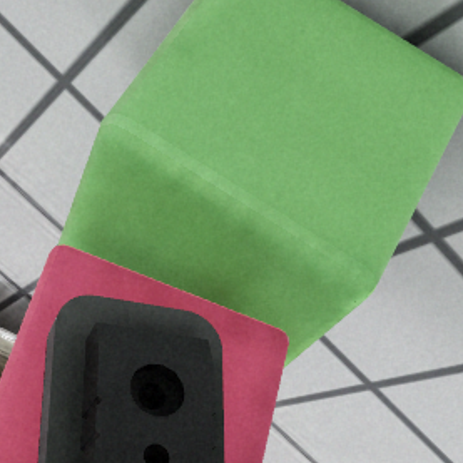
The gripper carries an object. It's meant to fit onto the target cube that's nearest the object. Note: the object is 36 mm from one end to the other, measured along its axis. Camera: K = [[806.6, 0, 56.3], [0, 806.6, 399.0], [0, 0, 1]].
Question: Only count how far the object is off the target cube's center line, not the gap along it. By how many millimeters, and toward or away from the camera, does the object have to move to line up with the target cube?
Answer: 7 mm away from the camera.
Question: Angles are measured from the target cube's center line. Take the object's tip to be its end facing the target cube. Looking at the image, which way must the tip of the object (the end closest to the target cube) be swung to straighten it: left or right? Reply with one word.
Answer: right
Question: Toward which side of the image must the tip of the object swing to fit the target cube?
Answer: Right
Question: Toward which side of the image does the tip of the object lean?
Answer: Left
